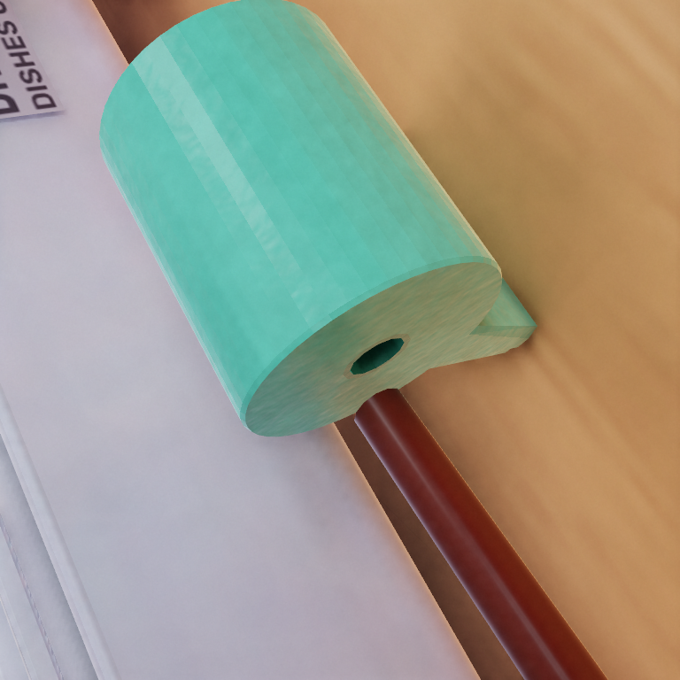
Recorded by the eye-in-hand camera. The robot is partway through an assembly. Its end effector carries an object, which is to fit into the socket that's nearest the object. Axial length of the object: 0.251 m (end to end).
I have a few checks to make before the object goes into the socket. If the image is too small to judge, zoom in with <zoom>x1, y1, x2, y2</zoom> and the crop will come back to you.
<zoom>250, 270, 590, 610</zoom>
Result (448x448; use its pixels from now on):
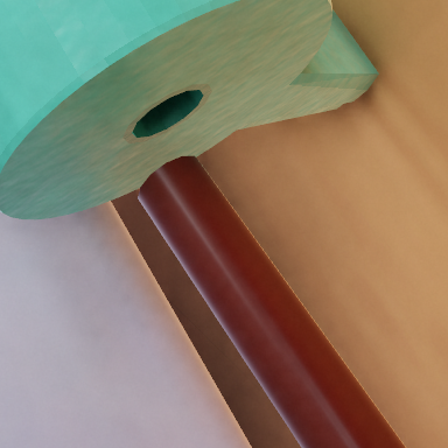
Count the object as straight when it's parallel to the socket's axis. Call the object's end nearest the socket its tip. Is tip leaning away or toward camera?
away
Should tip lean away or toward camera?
toward
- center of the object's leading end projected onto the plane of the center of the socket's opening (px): [142, 136]
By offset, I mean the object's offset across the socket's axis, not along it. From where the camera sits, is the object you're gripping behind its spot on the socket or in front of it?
Behind
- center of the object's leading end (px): [168, 179]
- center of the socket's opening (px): [167, 114]
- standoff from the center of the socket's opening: 4.8 mm
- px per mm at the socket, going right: 11.1
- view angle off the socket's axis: 72°
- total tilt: 11°
